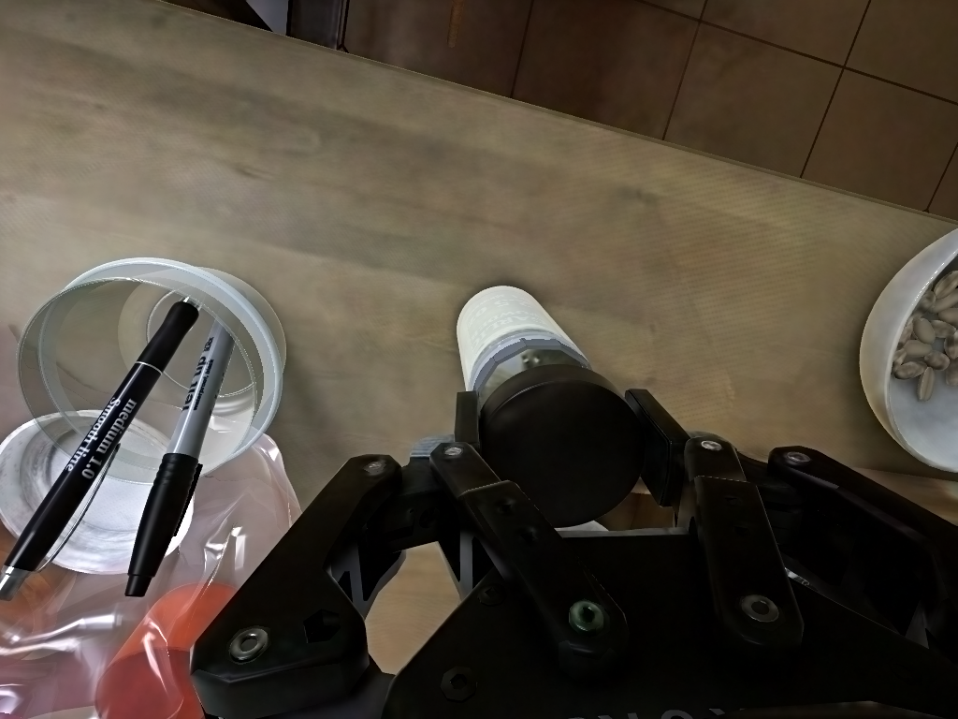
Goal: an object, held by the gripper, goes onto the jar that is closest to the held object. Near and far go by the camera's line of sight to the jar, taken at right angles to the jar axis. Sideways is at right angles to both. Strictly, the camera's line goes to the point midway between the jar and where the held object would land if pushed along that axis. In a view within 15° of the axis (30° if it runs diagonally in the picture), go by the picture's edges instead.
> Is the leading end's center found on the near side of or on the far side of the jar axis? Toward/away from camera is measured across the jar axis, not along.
far side

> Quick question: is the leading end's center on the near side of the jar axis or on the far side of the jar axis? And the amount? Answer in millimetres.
4.3 mm to the far side

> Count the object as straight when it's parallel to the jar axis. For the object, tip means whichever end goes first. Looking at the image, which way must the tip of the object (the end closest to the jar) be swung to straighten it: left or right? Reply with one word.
left

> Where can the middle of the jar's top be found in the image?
[539, 406]

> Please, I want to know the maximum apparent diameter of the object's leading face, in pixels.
160

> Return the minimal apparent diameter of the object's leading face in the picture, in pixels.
138

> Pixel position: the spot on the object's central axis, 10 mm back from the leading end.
[559, 453]

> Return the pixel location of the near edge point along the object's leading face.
[517, 371]

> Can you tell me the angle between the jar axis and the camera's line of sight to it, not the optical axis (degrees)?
27

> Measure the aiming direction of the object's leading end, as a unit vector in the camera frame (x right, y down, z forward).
[-0.04, -0.34, 0.94]

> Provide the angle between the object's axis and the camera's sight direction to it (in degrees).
31

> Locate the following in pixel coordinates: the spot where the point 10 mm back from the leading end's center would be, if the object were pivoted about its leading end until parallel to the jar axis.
[562, 451]

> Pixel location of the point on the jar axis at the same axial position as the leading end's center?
[550, 426]

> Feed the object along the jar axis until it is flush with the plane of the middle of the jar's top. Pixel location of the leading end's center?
[543, 417]
